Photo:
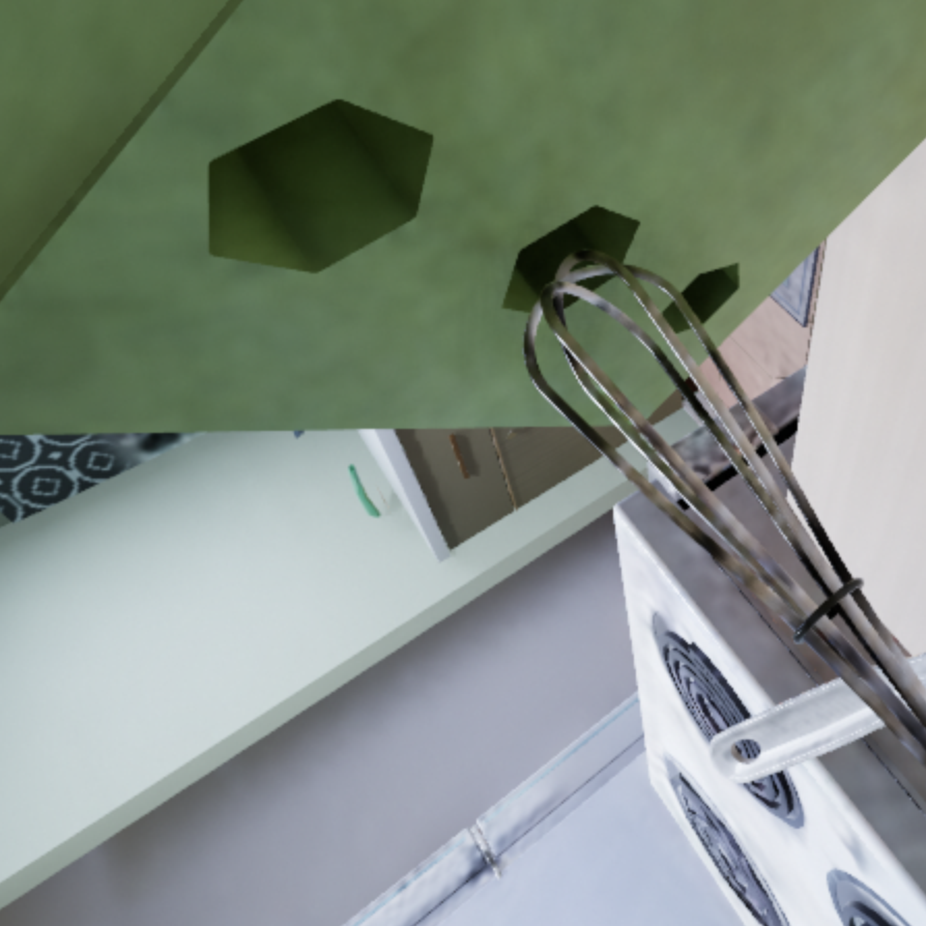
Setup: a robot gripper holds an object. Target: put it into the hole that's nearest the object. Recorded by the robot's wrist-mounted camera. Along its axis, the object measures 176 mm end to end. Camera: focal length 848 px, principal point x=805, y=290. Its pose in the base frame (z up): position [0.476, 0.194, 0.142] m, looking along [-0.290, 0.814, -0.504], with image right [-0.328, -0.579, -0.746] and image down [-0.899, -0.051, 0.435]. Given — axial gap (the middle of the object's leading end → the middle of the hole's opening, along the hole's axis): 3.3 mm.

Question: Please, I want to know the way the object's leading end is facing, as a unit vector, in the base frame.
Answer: [0.70, 0.72, 0.00]

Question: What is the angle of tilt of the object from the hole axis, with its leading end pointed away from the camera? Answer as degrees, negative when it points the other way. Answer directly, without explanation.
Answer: 3

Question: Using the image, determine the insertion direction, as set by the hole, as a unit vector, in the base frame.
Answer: [0.74, 0.67, 0.00]

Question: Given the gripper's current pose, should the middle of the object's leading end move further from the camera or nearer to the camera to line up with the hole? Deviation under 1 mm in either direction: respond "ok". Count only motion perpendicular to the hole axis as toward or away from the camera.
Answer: Further

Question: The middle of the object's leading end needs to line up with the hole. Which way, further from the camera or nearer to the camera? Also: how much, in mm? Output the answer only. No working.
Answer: 5.7 mm further

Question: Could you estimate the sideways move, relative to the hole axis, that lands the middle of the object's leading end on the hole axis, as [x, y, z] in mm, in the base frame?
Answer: [-3.1, 3.4, -4.0]

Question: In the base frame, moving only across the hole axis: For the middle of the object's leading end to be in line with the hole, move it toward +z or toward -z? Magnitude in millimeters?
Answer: 4.0 mm -z

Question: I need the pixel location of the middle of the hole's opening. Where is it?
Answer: x=573, y=263

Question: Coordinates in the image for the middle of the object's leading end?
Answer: x=557, y=274

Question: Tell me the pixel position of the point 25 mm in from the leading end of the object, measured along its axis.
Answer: x=684, y=432

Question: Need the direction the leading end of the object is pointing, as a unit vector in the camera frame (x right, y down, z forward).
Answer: [-0.64, -0.67, 0.38]

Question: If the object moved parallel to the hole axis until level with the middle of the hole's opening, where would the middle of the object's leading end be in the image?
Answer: x=542, y=254

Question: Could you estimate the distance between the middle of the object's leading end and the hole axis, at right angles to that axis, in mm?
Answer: 6.1
